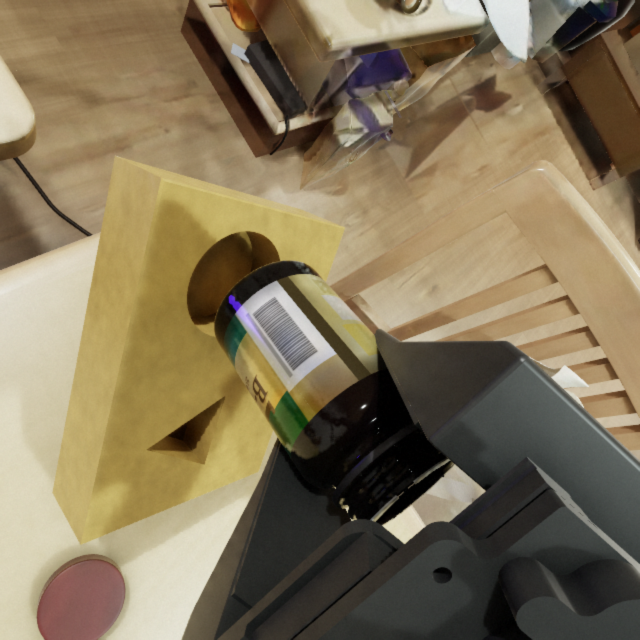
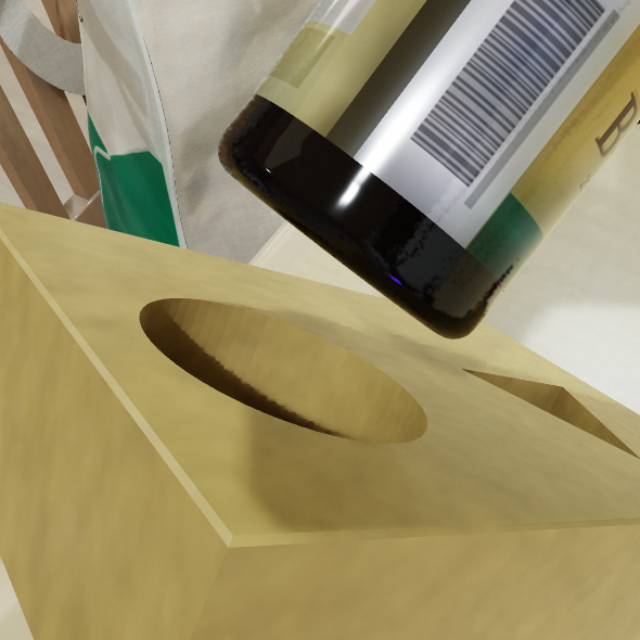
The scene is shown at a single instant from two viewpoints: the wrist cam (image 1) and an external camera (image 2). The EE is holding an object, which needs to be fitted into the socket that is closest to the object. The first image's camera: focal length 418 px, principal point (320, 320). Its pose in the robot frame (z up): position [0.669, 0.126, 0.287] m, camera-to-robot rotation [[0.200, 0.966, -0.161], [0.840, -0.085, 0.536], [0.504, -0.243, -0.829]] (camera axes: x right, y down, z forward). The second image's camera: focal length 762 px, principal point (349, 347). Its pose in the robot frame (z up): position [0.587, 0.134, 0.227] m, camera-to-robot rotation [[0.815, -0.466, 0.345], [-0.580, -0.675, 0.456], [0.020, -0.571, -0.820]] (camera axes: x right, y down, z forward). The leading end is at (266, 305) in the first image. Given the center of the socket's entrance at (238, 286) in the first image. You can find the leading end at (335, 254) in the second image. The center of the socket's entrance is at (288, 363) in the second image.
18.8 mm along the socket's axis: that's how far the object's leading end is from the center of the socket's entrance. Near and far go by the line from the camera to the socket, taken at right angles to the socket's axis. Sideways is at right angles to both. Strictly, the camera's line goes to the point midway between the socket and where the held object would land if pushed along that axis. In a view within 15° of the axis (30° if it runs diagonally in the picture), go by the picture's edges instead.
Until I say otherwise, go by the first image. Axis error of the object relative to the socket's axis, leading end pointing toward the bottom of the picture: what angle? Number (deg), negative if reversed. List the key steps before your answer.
Leading end at (266, 305)
50 mm back along its center line: (338, 399)
If it were straight, that would be at (362, 366)
The difference has a component of 41.0 px toward the bottom of the picture
At about 2.99 px/mm, that's 41.0 / 2.99 = 13.7 mm
Its tail end leans asin(13.7 / 50) = 16° that way, so its leading end points toward the top of the picture
So: -16
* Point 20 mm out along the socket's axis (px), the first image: (268, 305)
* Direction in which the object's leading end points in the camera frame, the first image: [-0.55, -0.65, 0.52]
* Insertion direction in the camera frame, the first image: [-0.71, -0.43, 0.56]
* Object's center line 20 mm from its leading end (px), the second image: (415, 148)
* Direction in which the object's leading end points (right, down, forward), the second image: [-0.61, 0.79, 0.10]
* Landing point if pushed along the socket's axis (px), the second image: (289, 363)
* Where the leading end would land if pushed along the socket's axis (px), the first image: (238, 287)
